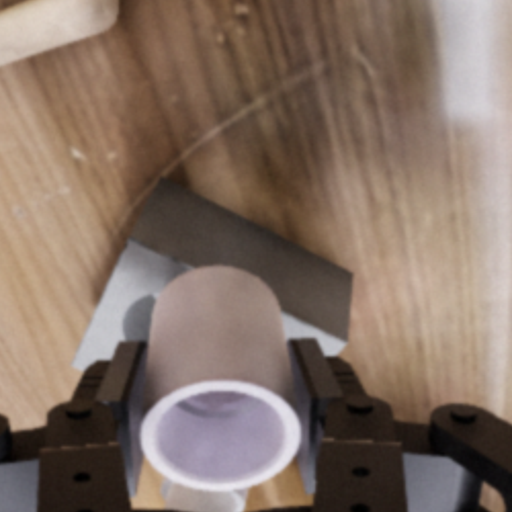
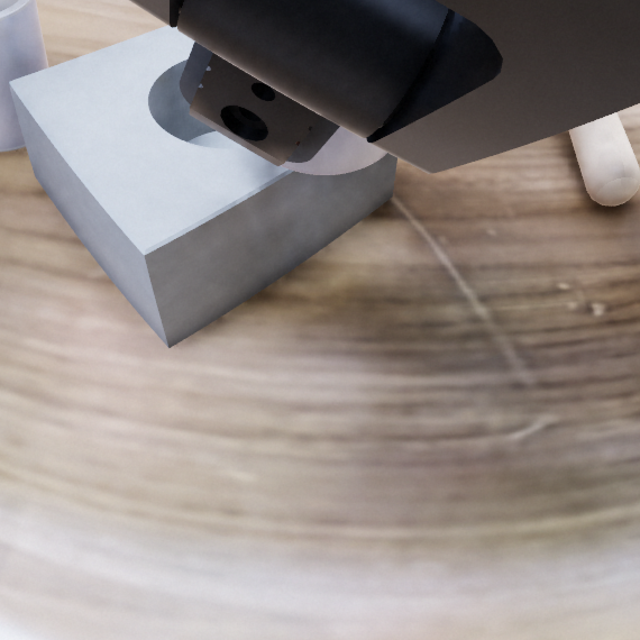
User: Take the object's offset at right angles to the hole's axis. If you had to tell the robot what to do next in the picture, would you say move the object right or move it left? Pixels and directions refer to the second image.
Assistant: I'd say move it left.
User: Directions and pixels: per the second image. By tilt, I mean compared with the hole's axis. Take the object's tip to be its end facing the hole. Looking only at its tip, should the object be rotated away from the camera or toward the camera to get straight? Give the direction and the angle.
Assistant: Toward the camera, 16°
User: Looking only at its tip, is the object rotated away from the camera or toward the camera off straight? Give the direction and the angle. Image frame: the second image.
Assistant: Away from the camera, 16°
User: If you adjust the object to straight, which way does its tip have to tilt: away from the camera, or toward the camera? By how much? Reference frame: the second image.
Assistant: Toward the camera, 16 degrees
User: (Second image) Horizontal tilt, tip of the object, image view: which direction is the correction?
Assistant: Right
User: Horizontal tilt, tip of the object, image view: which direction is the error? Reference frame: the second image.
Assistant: Left
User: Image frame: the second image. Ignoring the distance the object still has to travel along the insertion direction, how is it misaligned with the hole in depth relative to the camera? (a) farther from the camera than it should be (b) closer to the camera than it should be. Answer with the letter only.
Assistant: b
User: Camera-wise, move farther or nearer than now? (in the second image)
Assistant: Farther
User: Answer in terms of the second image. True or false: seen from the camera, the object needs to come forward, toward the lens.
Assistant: False
